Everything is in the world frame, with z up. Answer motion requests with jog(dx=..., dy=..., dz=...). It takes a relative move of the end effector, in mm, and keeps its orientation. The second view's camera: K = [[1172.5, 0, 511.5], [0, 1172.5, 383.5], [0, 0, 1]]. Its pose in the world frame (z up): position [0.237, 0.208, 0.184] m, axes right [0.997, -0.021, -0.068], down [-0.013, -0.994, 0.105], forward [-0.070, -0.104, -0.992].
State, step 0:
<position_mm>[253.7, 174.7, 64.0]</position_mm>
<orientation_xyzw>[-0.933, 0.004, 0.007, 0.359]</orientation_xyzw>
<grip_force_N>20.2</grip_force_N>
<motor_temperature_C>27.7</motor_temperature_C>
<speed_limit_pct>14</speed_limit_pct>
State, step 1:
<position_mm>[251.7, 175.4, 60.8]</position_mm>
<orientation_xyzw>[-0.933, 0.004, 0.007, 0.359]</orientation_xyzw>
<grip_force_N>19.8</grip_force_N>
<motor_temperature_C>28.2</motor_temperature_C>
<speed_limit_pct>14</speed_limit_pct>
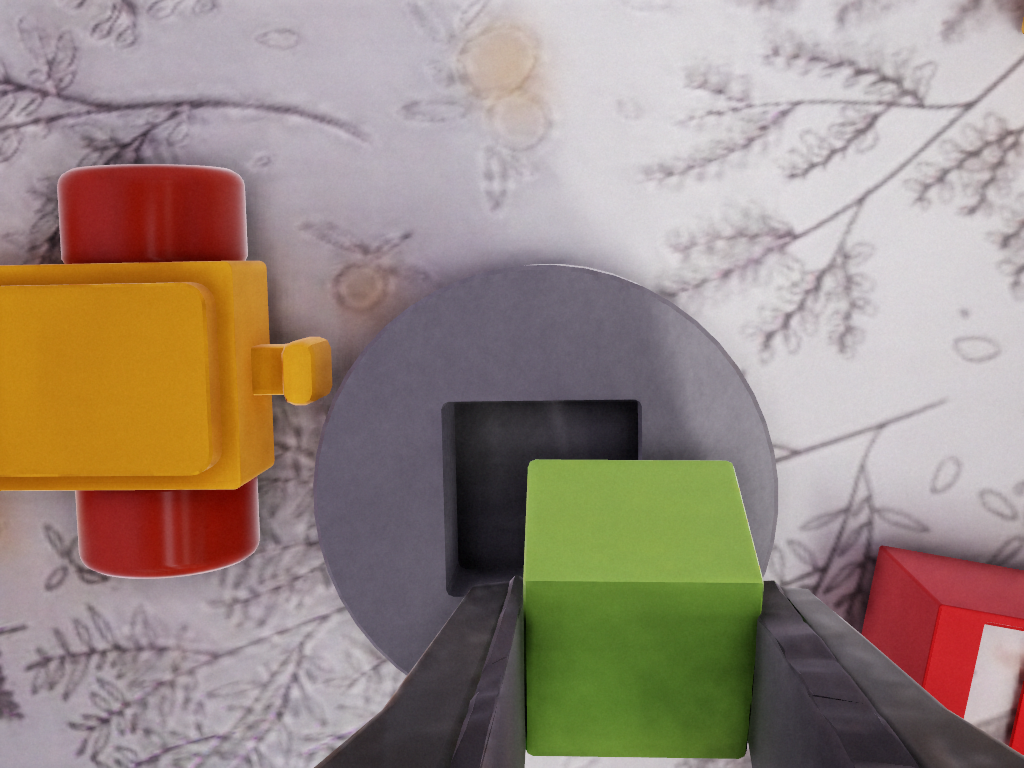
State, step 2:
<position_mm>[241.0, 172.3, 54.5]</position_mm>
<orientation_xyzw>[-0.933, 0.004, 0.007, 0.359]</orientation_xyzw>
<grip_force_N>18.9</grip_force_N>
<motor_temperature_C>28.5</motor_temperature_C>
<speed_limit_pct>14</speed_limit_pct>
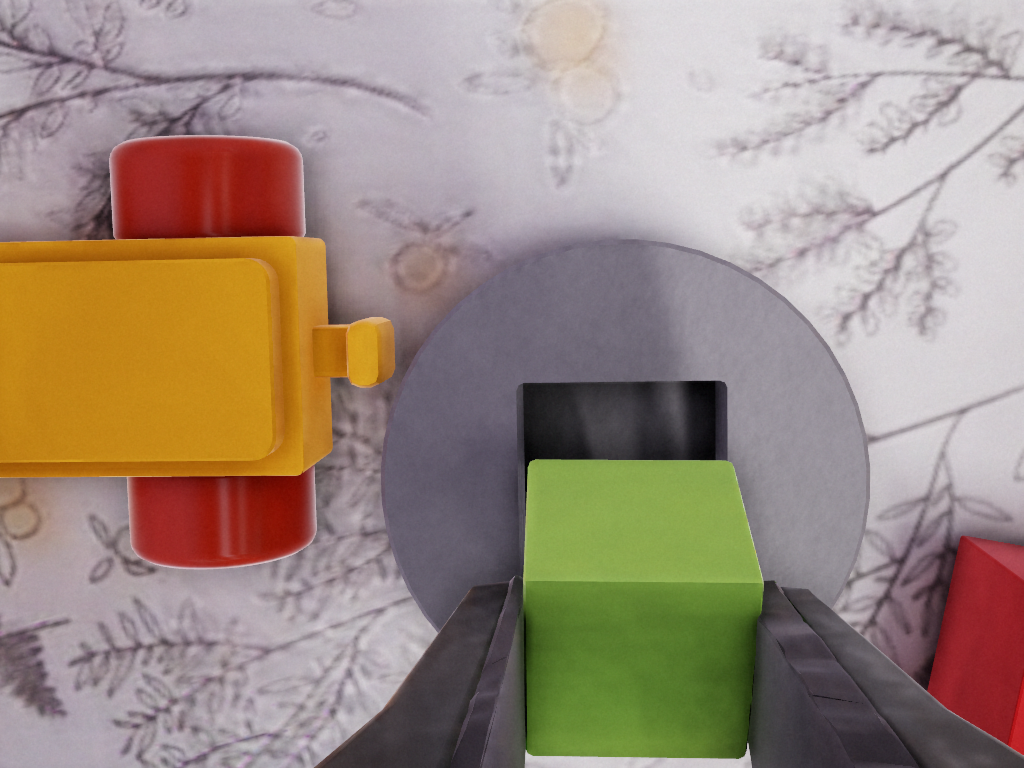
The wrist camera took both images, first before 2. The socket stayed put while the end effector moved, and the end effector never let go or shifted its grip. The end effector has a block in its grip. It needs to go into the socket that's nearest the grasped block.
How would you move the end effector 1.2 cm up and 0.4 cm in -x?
jog(dx=-4.0, dy=0.0, dz=12.0)
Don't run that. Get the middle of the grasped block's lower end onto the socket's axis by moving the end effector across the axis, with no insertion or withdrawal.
jog(dx=-0.4, dy=6.1, dz=0.0)
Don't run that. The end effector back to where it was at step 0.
jog(dx=12.7, dy=2.4, dz=9.5)
